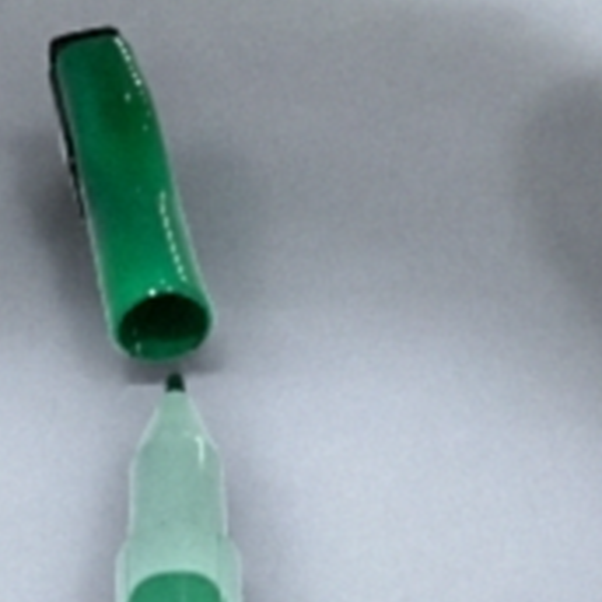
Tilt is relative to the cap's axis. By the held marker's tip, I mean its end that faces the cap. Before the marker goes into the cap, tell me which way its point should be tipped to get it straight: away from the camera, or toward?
Toward
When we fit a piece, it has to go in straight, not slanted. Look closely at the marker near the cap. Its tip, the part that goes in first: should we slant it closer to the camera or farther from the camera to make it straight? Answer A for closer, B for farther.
A
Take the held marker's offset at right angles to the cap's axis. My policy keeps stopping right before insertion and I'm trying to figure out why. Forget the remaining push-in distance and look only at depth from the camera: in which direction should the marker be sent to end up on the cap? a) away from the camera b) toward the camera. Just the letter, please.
b
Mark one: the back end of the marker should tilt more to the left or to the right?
right
